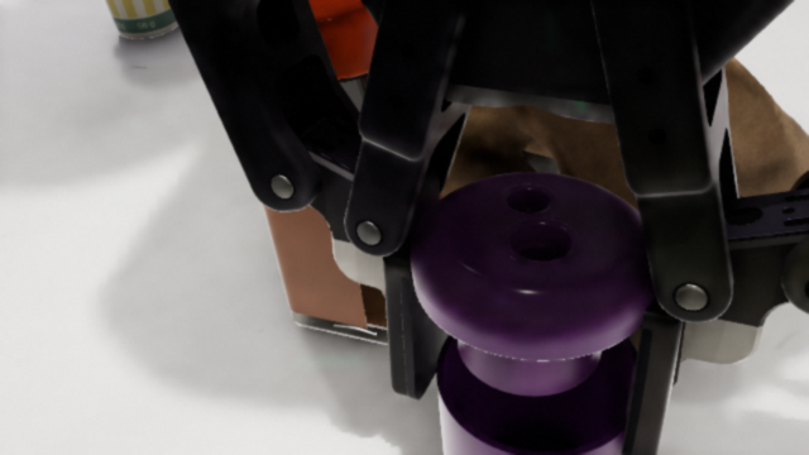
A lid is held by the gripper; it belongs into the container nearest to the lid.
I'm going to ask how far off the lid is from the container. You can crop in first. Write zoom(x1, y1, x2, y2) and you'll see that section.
zoom(350, 45, 760, 455)
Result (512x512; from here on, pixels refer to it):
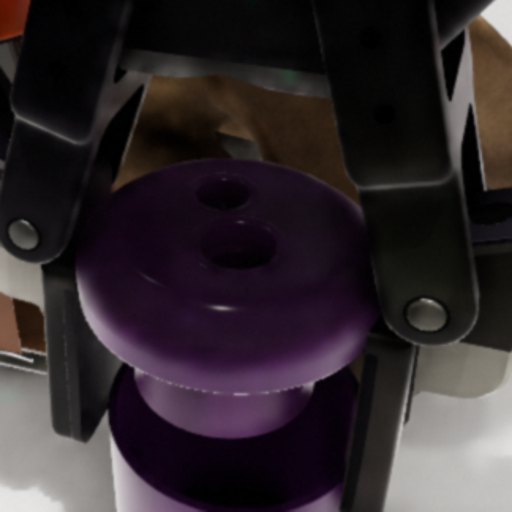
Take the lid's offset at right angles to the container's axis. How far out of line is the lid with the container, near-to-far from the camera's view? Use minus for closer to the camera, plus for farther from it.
+1.7 mm
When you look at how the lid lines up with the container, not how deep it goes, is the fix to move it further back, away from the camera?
No
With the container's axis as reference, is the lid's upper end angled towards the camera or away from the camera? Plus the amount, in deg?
away, 4°
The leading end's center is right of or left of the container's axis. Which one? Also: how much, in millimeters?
left, 2.3 mm
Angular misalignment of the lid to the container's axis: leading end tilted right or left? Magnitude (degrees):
left, 1°
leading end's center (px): [222, 370]
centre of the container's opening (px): [235, 404]
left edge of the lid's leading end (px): [134, 364]
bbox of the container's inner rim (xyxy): [117, 320, 358, 507]
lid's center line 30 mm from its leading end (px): [231, 222]
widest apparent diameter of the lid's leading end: 180 px
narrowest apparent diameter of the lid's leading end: 125 px
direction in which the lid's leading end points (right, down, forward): [0.05, 0.81, 0.59]
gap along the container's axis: 6.3 mm
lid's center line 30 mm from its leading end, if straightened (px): [226, 230]
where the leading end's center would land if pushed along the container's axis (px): [222, 395]
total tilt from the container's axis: 4°
